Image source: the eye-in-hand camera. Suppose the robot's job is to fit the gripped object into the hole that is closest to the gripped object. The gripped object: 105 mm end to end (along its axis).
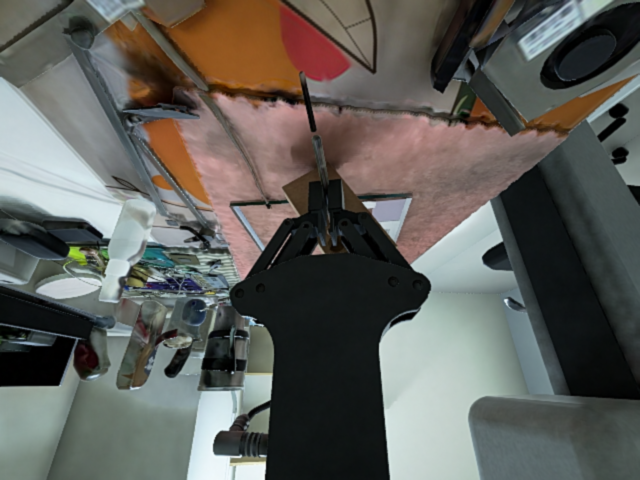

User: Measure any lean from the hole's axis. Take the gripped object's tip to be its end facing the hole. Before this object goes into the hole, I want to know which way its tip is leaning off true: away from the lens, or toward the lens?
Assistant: Toward the lens

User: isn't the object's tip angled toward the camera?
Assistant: yes

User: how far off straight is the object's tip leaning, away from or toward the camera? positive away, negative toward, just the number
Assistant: -9°

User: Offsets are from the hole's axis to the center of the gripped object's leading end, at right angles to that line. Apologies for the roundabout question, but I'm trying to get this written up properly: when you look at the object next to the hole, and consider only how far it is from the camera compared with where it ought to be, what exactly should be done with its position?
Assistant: Move it closer to the camera
